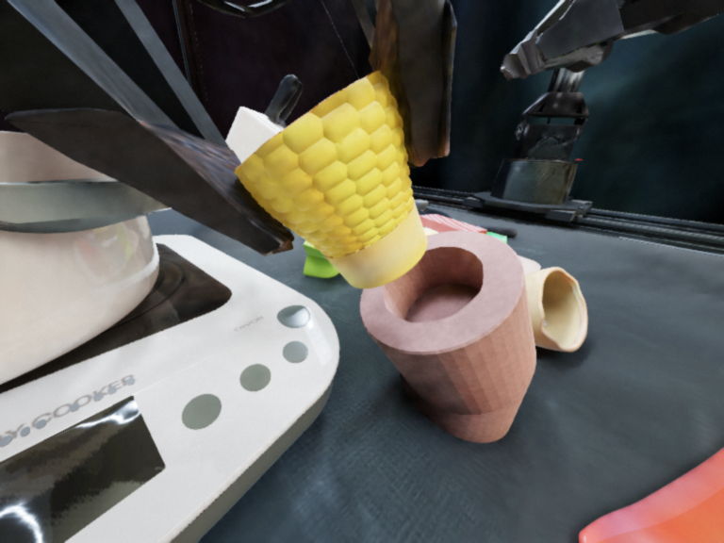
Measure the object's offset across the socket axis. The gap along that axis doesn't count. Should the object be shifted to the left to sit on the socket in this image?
No
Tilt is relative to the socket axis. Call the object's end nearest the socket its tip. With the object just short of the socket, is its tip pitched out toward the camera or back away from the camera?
Out toward the camera
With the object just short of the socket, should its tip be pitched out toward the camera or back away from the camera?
Back away from the camera
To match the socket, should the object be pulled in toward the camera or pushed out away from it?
Pushed out
